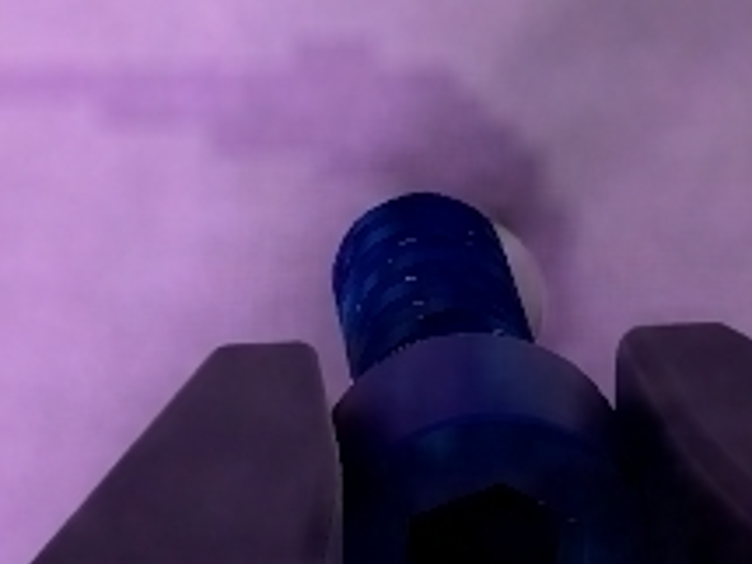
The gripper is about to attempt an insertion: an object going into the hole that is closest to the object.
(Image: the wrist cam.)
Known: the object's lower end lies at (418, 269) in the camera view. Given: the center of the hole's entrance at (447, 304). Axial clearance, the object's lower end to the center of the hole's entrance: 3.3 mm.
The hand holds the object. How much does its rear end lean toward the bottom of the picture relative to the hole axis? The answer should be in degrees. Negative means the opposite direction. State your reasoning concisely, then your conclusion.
Leading end at (418, 269)
20 mm back along its center line: (463, 465)
If it were straight, that would be at (452, 282)
The difference has a component of 185.5 px toward the bottom of the picture
At about 24.92 px/mm, that's 185.5 / 24.92 = 7.4 mm
Its rear end leans asin(7.4 / 20) = 22° that way, so its leading end points toward the top of the picture
=> +22
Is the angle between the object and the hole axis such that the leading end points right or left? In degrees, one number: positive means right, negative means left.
-2
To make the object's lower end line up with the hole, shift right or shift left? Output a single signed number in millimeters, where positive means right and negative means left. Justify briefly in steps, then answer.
Leading end at (418, 269), hole at (447, 304)
Gap along the axis ≈ 3.3 mm
Pushed straight in, it lands at (413, 267)
Its miss has a component of 34.2 px left
Scale that way ≈ 20.75 px/mm
Offset = 34.2 / 20.75 = 1.6 mm
=> +1.6
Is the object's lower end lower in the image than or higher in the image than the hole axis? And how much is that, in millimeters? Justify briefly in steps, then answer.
Leading end at (418, 269), hole at (447, 304)
Gap along the axis ≈ 3.3 mm
Pushed straight in, it lands at (413, 267)
Its miss has a component of 36.7 px toward the top of the picture
Scale that way ≈ 20.72 px/mm
Offset = 36.7 / 20.72 = 1.8 mm
=> Higher, 1.8 mm
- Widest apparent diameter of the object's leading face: 176 px
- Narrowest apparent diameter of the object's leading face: 159 px
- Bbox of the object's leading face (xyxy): [329, 186, 506, 349]
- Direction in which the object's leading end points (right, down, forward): [0.00, -0.37, 0.93]
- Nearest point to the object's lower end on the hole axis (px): (453, 306)
